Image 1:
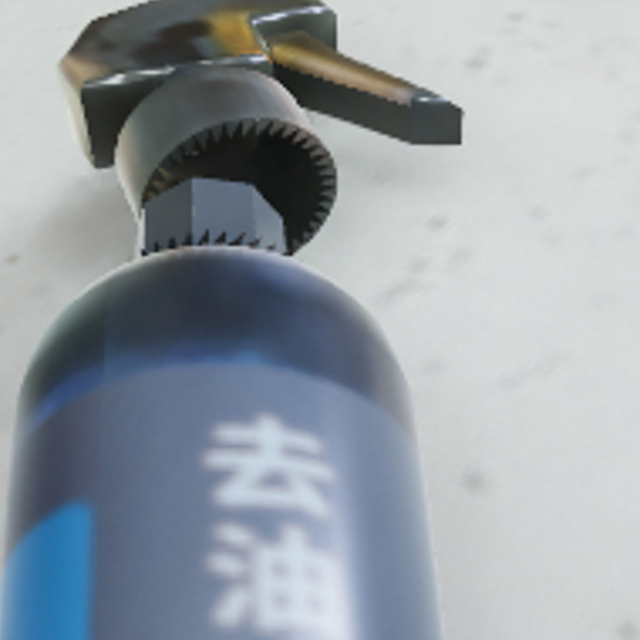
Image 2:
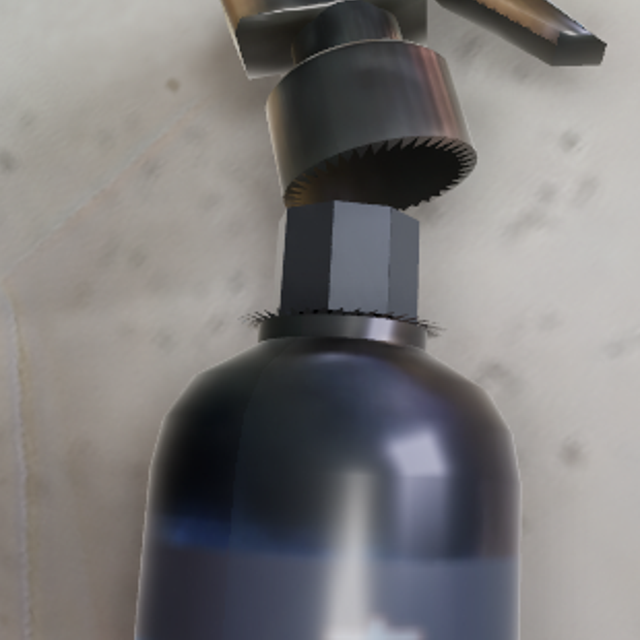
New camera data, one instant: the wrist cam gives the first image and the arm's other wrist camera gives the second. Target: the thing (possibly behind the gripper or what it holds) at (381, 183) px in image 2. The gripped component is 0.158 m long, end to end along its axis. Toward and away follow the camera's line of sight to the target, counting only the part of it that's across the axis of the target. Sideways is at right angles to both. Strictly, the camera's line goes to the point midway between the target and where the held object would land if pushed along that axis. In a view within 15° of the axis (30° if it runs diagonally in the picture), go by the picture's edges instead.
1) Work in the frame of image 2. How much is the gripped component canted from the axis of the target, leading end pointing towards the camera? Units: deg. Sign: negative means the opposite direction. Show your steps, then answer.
If it were straight, the gripped component would be seen about 70° from end-on
It's seen about 73° from end-on
Its rear end leans 73 - 70 = 3° away from the camera, so its leading end points towards the camera
Answer: +3
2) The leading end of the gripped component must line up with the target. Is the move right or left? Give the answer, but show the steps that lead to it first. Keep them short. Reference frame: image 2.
Leading end at (348, 222), target at (381, 183)
Gap along the axis ≈ 5.0 mm
Pushed straight in, it lands at (341, 192)
Its miss has a component of 41.1 px left
Scale that way ≈ 6.73 px/mm
Offset = 41.1 / 6.73 = 6.1 mm
Answer: Right
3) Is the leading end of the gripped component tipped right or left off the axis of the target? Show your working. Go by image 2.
Leading end at (348, 222)
50 mm back along its center line: (330, 563)
If it were straight, that would be at (429, 554)
The difference has a component of 99.1 px left
At about 7.66 px/mm, that's 99.1 / 7.66 = 12.9 mm
Its rear end leans asin(12.9 / 50) = 15° that way, so its leading end points right
Answer: Right
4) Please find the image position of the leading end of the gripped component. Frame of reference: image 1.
(208, 230)
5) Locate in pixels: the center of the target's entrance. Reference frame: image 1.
(240, 202)
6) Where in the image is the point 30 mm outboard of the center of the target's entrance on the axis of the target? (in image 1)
(307, 331)
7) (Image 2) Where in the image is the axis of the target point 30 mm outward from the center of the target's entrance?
(430, 373)
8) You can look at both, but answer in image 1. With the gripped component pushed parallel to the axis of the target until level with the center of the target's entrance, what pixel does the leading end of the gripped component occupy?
(199, 211)
